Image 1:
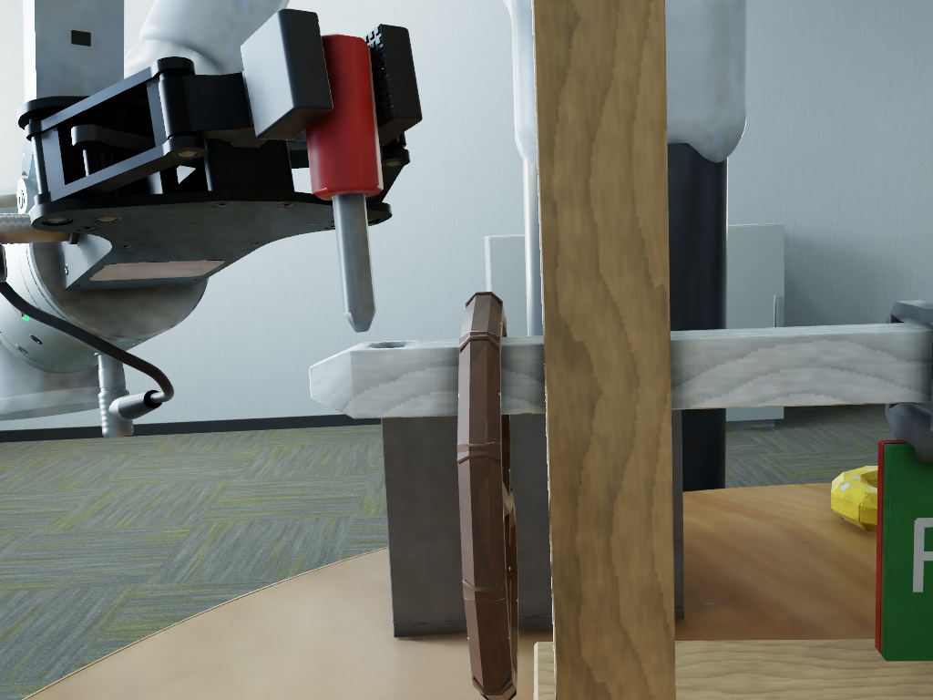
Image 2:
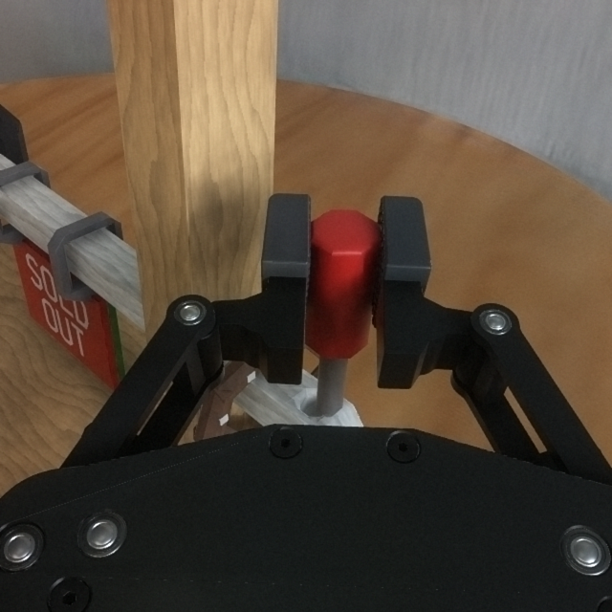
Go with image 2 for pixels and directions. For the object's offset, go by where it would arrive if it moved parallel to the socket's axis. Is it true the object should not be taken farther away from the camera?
No

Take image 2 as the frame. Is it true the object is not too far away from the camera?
Yes

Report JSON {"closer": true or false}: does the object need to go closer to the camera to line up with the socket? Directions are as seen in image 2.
{"closer": false}

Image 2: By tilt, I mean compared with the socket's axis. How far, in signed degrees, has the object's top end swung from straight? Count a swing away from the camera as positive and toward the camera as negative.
-6°

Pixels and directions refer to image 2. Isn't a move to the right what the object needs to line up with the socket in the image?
No
